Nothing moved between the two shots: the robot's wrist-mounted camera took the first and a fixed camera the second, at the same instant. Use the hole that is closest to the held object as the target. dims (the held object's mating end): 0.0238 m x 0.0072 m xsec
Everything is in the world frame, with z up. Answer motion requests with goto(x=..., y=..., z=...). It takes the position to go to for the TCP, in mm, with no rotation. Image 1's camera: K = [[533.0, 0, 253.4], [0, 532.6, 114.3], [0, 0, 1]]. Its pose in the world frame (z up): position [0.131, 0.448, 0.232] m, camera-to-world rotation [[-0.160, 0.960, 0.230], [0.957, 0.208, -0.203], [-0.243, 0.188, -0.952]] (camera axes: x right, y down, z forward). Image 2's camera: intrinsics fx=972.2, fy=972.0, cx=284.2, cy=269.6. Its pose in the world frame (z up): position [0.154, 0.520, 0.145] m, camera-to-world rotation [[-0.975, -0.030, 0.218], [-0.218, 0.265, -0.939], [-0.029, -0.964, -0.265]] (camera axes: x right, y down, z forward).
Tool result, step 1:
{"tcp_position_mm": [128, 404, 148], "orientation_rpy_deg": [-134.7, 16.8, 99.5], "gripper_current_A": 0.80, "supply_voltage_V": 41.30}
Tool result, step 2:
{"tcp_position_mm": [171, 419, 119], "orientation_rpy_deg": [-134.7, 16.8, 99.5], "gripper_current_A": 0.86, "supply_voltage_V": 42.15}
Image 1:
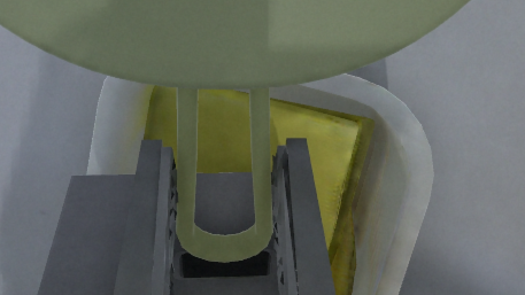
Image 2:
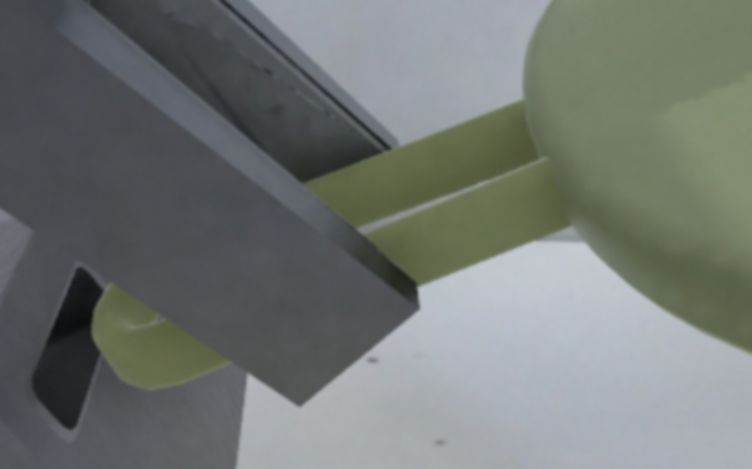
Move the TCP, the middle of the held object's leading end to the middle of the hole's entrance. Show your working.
Now at [171, 419, 119]
Move by [4, 0, -2]
x: 171 + 4 = 175
y: 419 + 0 = 419
z: 119 - 2 = 117
Final answer: goto(x=175, y=419, z=117)
